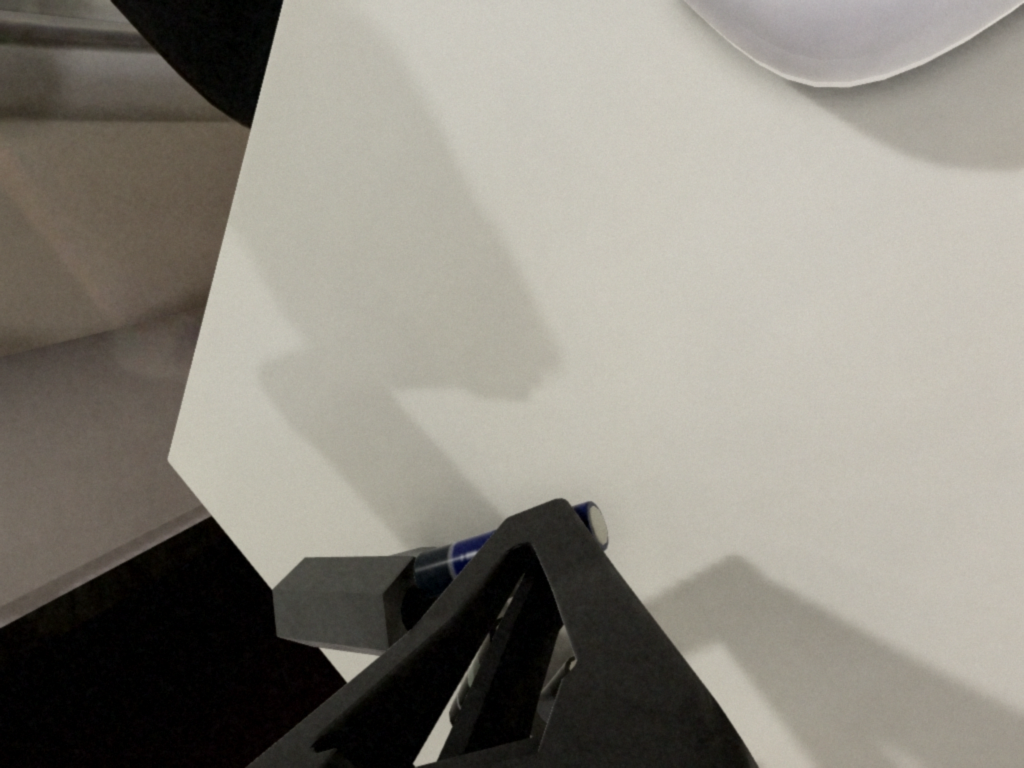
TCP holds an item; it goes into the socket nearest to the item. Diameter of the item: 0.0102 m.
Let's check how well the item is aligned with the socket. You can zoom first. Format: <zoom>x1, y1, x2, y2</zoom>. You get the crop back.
<zoom>310, 470, 540, 700</zoom>
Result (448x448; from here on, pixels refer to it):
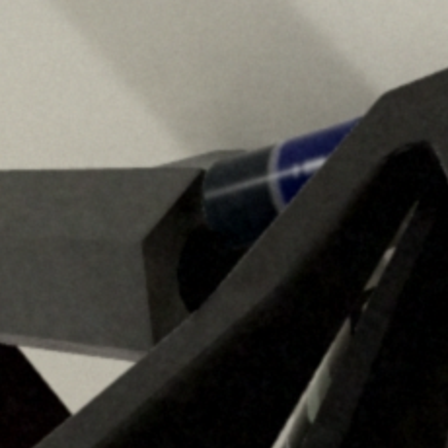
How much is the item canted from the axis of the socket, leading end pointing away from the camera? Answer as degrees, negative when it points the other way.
-9.8
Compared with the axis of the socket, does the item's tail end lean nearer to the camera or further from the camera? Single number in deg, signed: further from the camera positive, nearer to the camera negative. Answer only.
9.8
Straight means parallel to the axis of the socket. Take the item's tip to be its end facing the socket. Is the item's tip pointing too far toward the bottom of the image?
Yes
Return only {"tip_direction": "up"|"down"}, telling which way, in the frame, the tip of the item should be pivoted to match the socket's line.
{"tip_direction": "up"}
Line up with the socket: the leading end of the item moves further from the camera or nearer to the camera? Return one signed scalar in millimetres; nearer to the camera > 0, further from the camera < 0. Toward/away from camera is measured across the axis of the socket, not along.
-2.7
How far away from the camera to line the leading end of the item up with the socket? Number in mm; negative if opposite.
2.7
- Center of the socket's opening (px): (215, 270)
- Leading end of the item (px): (221, 205)
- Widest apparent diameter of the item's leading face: 90 px
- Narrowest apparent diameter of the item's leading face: 52 px
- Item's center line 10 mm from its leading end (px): (291, 185)
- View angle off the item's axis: 53.8°
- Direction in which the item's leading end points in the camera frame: [-0.85, 0.35, 0.39]
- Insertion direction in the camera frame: [-0.77, 0.18, 0.62]
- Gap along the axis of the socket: 3.2 mm
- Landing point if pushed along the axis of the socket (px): (203, 205)
